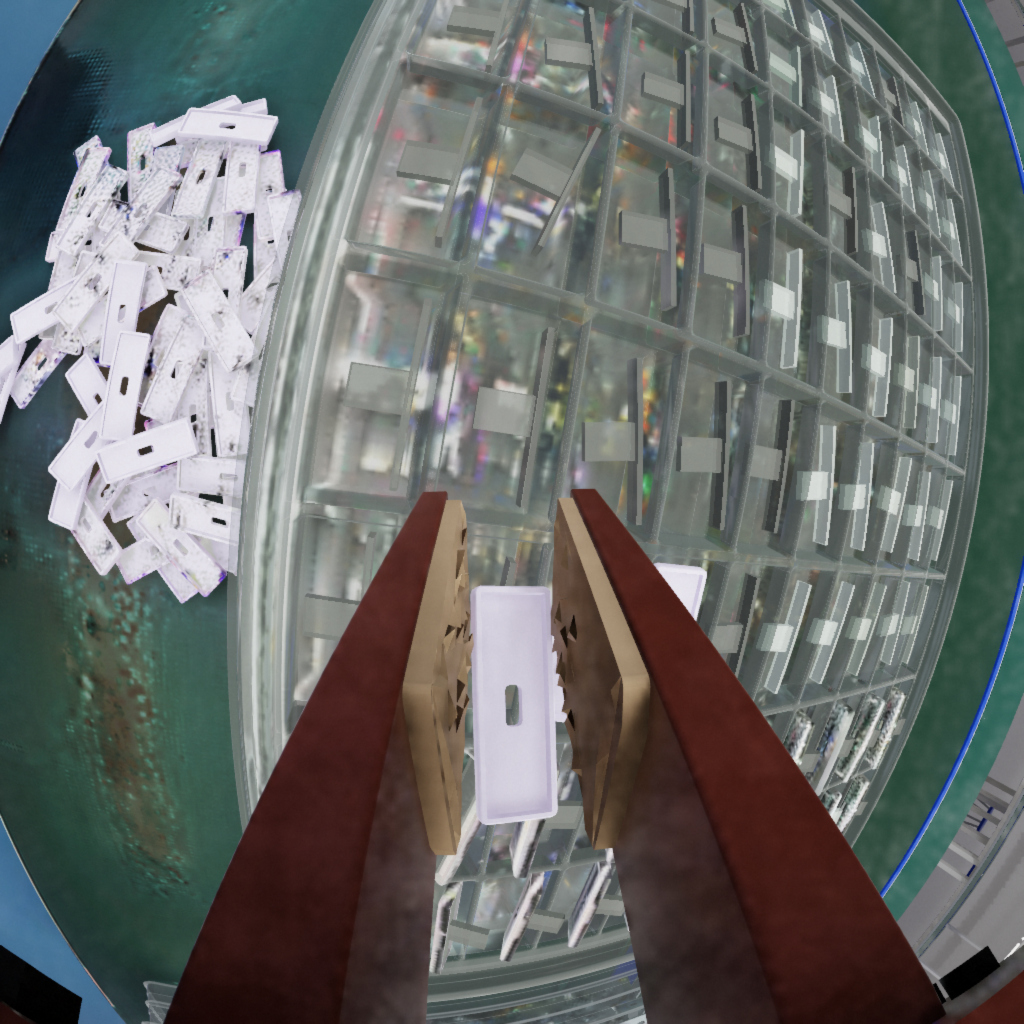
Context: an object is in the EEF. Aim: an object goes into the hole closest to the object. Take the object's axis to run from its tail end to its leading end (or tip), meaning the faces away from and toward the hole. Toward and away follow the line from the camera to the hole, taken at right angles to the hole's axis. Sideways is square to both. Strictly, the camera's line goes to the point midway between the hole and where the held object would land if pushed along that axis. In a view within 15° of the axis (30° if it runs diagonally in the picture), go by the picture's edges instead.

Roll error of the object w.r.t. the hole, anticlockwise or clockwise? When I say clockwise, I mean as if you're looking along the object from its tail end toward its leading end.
Anticlockwise
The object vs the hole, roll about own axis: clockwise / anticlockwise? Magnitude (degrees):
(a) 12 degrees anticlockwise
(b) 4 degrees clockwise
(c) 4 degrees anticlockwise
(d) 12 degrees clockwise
c
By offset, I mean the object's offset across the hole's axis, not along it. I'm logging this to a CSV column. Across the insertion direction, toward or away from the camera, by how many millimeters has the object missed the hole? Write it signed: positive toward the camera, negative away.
-2.0
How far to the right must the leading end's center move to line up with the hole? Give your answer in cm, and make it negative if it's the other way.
-0.05
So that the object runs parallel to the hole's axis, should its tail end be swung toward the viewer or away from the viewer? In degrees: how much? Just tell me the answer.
Away, 23 degrees
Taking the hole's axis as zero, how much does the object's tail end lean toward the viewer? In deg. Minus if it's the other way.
23
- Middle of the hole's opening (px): (471, 646)
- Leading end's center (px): (510, 704)
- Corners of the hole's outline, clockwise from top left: (429, 530), (545, 543), (507, 738), (404, 739)
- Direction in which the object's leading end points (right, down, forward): [-0.29, 0.28, 0.91]
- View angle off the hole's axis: 28 degrees
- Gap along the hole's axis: 1.89 cm
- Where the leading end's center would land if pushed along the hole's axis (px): (478, 653)
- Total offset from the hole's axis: 0.20 cm
